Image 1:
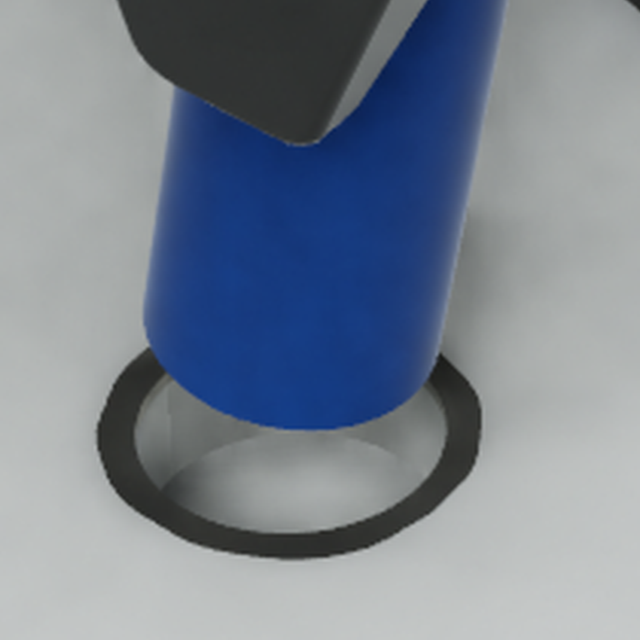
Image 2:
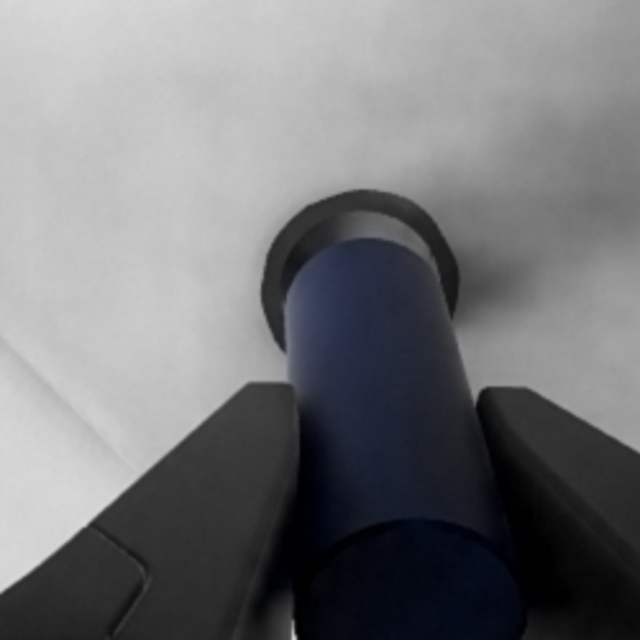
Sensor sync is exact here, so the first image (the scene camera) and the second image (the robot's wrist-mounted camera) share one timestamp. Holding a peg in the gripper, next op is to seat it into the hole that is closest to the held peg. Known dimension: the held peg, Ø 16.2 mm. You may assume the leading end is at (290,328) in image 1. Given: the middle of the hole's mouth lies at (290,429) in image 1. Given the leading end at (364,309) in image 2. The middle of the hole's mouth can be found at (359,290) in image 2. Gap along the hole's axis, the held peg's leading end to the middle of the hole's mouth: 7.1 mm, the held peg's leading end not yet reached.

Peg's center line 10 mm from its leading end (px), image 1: (313,195)
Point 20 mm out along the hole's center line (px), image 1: (278,139)
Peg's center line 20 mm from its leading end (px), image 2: (379,408)
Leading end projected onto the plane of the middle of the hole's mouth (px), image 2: (360,292)
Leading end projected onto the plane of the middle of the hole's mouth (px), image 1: (294,429)

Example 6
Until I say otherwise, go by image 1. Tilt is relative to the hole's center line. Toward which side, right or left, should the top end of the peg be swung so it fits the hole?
left

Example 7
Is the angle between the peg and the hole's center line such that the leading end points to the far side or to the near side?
Far side

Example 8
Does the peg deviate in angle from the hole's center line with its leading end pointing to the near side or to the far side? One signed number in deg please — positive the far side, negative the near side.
+6

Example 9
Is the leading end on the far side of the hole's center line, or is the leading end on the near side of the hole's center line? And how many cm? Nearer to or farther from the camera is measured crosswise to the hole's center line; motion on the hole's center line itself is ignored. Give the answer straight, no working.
0.00 cm

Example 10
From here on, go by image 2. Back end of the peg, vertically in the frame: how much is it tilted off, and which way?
10°, down

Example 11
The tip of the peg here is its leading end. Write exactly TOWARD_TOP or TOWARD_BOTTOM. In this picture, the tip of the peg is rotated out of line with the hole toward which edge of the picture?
TOWARD_TOP

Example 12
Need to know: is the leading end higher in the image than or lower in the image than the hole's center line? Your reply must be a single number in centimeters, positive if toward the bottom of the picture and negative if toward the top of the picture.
+0.02

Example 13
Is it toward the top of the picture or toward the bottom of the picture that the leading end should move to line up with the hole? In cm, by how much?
0.02 cm up
